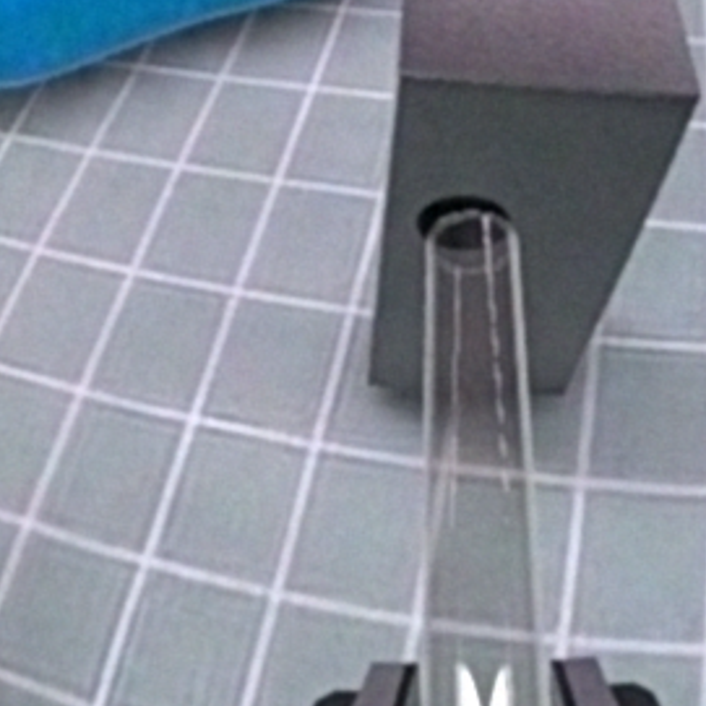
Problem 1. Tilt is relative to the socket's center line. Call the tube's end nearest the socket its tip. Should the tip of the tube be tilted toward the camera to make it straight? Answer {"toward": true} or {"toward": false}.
{"toward": true}

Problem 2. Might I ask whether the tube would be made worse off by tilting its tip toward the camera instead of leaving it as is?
No

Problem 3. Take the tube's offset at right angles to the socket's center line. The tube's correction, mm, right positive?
-1.9 mm

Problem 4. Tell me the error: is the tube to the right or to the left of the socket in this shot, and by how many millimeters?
To the right, 1.9 millimeters
